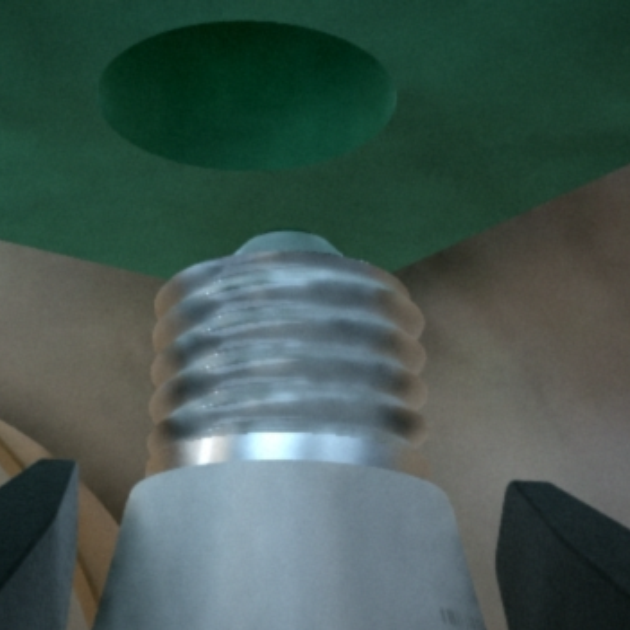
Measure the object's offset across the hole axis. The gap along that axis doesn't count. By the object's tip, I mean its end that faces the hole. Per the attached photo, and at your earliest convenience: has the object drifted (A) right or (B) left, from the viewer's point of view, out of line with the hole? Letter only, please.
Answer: A
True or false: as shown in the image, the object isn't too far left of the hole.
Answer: True
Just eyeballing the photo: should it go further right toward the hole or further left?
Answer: It should go further left.
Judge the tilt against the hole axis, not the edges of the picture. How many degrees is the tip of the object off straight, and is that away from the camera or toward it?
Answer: 4°, away from the camera
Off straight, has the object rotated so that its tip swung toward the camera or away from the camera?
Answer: Away from the camera
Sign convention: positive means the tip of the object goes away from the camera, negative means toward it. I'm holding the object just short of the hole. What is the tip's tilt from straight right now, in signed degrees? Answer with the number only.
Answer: 4
